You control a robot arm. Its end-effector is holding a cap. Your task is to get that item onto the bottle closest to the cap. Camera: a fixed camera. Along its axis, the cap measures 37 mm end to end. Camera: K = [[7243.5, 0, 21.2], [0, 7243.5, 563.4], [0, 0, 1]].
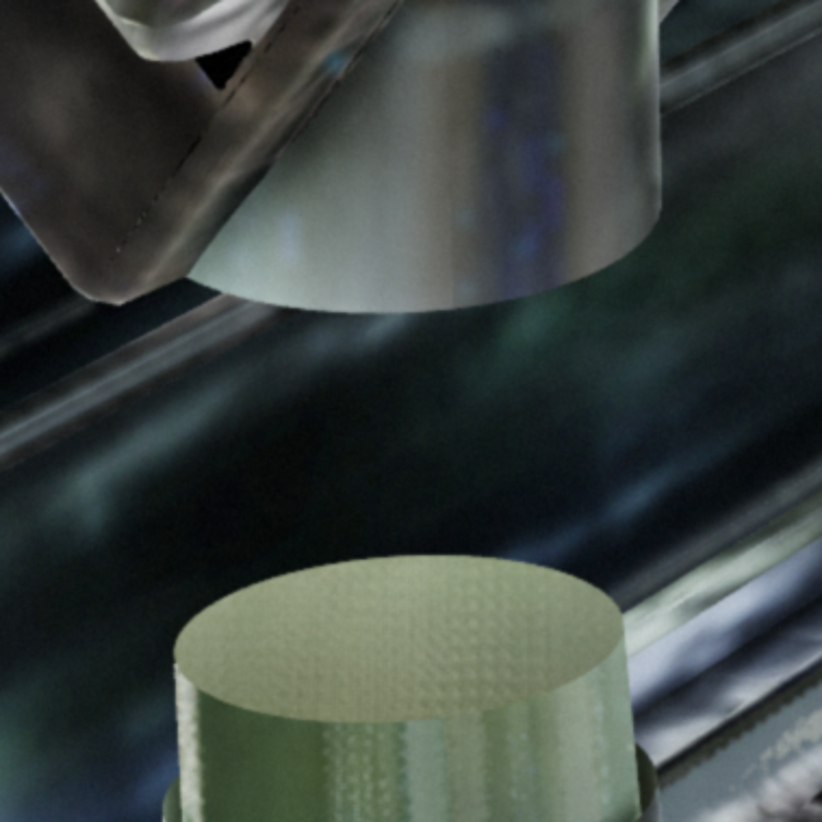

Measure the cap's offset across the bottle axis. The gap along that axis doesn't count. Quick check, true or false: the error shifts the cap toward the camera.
True

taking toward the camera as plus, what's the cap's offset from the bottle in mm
+4.7 mm

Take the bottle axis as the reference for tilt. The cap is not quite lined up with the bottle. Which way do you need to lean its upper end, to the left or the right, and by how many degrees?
To the left, 2°

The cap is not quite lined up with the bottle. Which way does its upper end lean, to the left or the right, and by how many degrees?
To the right, 2°

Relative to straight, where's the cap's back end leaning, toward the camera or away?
It's leaning toward the camera.

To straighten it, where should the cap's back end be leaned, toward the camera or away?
It should be leaned away from the camera.

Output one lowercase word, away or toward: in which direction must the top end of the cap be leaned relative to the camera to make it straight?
away

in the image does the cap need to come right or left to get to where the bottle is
left

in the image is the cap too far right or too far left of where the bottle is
too far right

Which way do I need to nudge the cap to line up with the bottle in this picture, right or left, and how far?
Left, 1.8 mm
